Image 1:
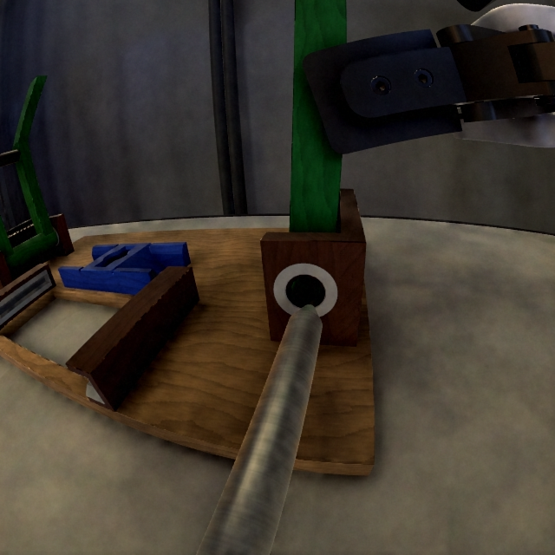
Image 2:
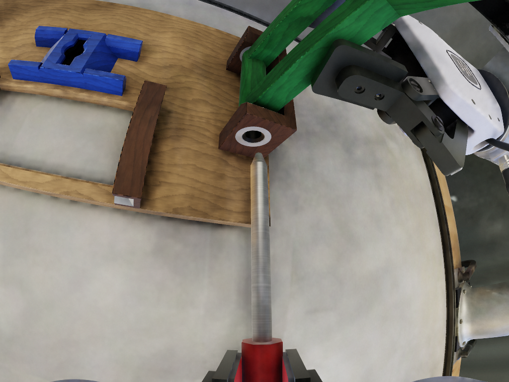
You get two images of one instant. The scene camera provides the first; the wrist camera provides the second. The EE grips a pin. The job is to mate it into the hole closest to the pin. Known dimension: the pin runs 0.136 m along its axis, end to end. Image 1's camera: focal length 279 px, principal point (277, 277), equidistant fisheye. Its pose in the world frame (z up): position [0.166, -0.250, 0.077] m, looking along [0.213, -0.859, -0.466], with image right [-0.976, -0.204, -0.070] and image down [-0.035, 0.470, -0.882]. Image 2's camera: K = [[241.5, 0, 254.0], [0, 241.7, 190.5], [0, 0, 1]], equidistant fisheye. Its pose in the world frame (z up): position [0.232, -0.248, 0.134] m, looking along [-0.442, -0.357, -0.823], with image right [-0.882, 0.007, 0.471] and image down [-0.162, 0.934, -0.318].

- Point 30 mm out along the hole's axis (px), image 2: (253, 184)
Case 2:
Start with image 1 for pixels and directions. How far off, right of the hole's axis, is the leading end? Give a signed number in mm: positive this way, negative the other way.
+2
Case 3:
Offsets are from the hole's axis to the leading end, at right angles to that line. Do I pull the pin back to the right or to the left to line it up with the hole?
left
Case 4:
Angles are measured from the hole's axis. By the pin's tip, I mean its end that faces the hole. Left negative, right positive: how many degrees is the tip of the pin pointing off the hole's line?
2°
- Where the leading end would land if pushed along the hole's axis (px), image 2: (258, 136)
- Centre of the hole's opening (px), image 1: (305, 292)
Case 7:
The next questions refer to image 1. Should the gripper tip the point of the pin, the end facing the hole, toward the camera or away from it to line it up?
Toward the camera
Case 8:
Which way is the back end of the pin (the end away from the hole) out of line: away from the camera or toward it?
Toward it
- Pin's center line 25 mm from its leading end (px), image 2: (259, 194)
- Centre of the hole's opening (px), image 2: (253, 136)
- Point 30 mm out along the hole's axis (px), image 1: (289, 358)
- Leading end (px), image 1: (309, 309)
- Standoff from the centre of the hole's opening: 11 mm
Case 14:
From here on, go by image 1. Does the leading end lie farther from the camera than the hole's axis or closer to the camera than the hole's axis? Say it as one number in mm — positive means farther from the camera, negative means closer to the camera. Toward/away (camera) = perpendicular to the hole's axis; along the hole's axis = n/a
-2
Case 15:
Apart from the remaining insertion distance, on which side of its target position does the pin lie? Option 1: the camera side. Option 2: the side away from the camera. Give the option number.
1
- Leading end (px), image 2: (258, 153)
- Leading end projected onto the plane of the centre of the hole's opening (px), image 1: (313, 288)
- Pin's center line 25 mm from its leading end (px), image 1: (293, 369)
